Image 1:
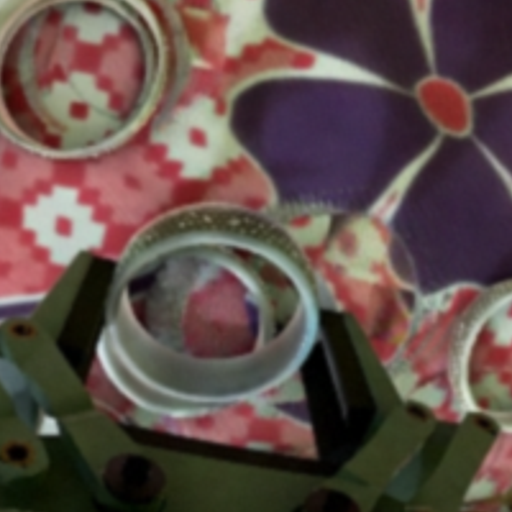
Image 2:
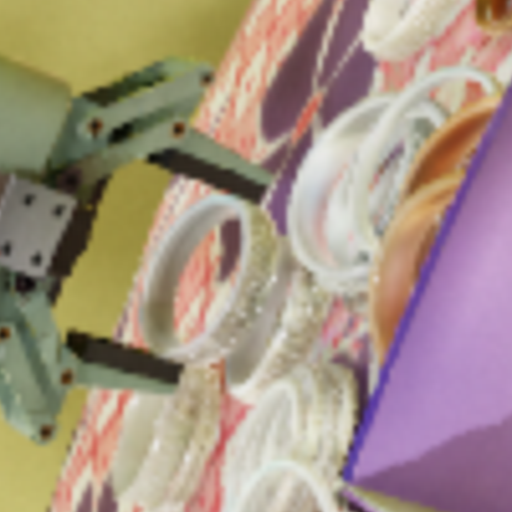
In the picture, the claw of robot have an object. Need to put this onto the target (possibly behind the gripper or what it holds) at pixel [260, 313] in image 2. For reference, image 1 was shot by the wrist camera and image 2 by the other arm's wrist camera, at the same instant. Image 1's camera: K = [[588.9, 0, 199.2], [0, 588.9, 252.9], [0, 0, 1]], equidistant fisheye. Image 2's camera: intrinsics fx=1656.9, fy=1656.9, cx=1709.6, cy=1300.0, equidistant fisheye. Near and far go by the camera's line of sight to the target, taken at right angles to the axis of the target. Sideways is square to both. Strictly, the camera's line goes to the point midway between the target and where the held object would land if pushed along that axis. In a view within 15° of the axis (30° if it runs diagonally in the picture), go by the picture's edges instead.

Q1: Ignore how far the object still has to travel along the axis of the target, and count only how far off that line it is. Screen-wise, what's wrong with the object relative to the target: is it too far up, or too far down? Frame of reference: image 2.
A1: It's too far up on the screen.

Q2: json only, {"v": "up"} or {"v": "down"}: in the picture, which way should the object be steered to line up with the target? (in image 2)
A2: {"v": "down"}

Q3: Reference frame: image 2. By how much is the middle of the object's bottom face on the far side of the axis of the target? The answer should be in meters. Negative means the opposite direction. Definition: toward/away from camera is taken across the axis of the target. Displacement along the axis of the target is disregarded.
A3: 0.0201

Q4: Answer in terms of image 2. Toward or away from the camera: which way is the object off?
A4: Away from the camera

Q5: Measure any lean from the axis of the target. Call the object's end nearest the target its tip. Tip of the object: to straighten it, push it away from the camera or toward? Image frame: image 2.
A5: Toward

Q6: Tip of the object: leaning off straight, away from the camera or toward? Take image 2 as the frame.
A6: Away
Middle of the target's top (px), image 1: [183, 334]
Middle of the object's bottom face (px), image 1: [213, 291]
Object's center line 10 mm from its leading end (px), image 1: [212, 309]
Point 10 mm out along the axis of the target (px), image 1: [181, 342]
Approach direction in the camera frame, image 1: [0.02, -0.13, 0.99]
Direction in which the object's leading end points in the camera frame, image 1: [0.05, -0.51, 0.86]
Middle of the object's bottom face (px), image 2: [222, 284]
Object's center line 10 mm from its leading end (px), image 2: [206, 279]
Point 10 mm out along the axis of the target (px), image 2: [238, 308]
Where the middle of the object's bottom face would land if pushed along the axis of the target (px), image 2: [252, 292]
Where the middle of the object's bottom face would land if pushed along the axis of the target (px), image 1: [213, 283]

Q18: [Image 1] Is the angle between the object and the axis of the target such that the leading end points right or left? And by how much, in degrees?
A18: 2° right
